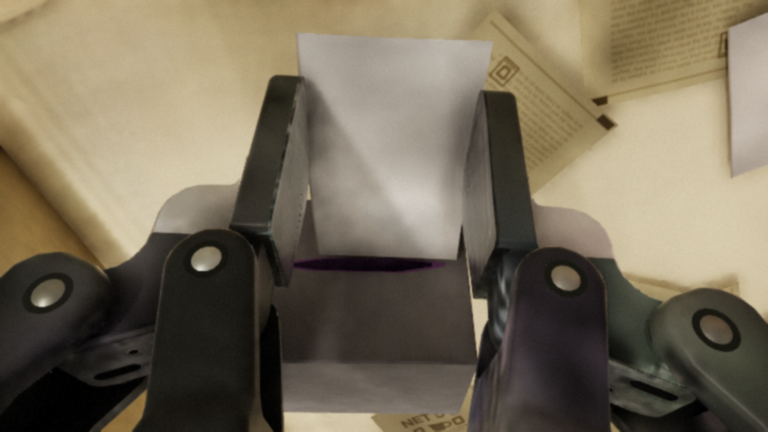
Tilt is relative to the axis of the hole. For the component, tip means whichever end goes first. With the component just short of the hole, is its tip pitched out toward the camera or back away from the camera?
Out toward the camera

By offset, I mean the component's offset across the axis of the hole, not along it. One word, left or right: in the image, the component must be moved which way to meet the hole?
left

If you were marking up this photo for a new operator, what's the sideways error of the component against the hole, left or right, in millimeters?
Right, 7 mm

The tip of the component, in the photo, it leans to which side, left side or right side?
left

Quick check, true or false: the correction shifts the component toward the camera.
True

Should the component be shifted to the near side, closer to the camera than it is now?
Yes
